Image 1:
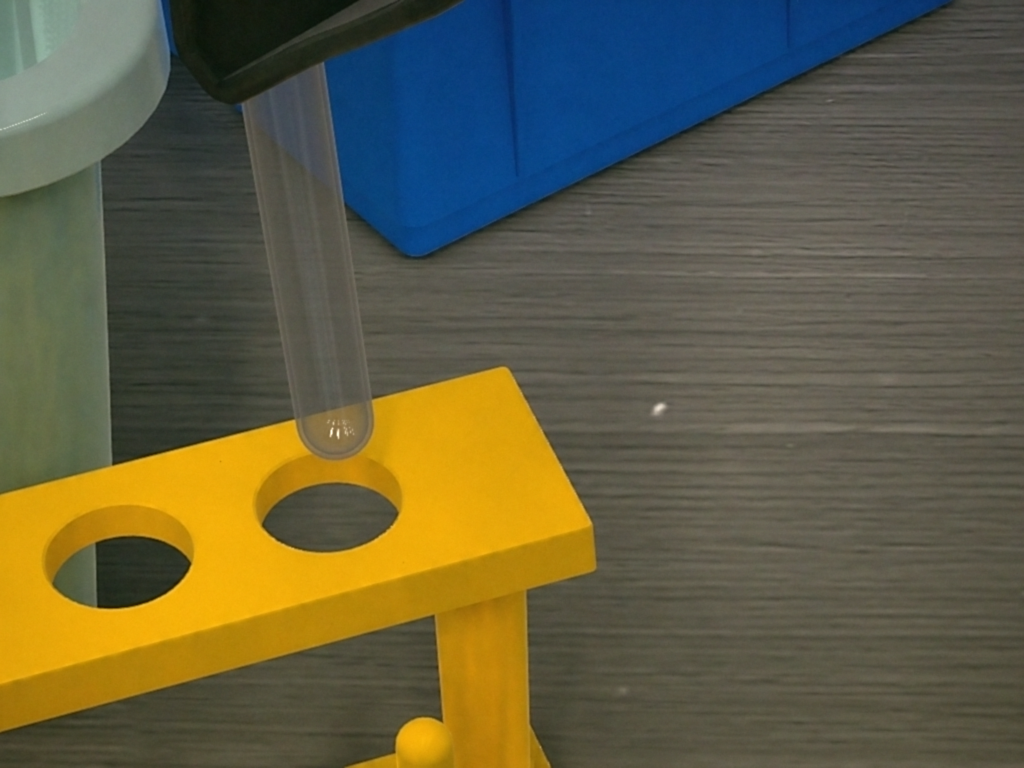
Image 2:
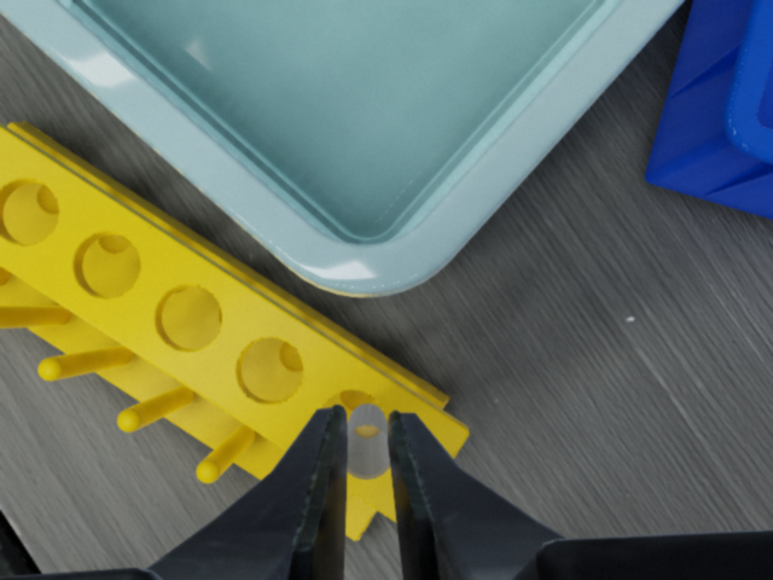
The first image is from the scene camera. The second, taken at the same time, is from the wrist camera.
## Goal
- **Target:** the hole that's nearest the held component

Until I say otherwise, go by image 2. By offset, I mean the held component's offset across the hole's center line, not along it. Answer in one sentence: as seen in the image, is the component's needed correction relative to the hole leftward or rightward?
Its needed correction is leftward.
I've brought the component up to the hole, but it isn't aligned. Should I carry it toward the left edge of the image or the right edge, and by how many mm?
The left edge, 5 mm
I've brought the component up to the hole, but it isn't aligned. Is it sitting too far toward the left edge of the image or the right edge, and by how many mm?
The right edge, 5 mm
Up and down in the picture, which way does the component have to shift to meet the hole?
Down
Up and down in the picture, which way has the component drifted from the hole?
Up
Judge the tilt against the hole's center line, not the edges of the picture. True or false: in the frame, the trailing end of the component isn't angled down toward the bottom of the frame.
True
